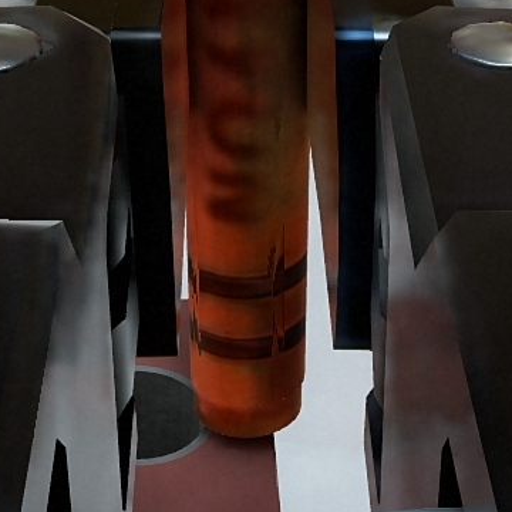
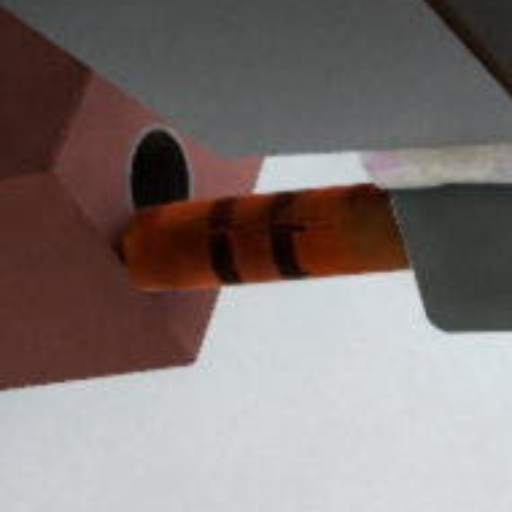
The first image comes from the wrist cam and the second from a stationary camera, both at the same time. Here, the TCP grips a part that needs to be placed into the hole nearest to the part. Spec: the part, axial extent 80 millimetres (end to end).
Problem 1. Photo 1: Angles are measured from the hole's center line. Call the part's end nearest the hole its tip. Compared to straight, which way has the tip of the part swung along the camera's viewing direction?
Toward the camera

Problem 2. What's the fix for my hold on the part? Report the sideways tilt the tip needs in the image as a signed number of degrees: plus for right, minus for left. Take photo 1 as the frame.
-4°

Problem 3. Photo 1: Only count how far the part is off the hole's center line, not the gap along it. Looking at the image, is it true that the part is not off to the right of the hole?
No

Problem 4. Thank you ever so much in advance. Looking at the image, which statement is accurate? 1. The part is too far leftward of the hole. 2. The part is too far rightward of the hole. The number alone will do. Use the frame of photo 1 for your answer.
2

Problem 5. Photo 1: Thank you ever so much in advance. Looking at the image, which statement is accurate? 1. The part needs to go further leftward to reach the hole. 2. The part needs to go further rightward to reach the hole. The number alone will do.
1
